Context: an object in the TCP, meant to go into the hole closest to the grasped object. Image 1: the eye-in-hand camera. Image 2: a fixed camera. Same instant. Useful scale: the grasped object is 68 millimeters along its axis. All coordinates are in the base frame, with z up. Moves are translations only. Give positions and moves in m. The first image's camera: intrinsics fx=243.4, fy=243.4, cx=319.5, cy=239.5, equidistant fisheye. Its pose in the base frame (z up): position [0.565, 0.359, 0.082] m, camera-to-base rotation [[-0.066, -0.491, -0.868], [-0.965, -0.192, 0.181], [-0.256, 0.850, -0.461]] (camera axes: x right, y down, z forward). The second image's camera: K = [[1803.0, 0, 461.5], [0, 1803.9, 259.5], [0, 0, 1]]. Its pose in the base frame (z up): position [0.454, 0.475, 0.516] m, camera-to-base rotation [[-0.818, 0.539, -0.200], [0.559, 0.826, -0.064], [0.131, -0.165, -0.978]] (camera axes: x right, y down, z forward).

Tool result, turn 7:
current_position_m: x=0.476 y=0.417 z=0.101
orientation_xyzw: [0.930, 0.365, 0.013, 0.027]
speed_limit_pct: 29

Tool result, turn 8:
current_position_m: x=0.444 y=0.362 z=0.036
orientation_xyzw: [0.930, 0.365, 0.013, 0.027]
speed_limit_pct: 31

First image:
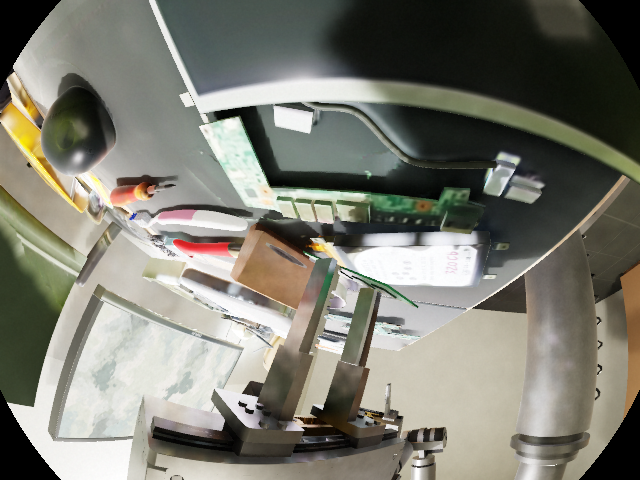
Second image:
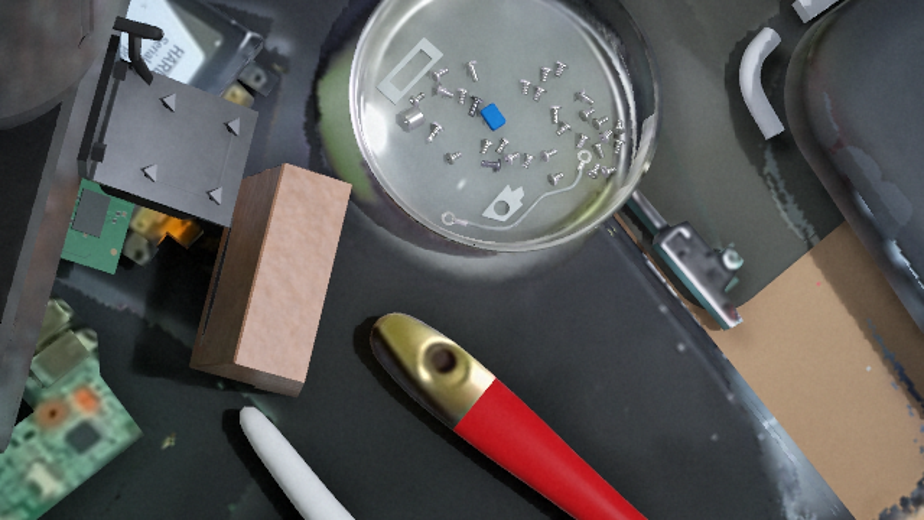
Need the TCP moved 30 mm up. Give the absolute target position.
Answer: x=0.444 y=0.362 z=0.066

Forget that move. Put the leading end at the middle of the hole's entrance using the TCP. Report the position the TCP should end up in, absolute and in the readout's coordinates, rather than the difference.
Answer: x=0.432 y=0.388 z=0.032
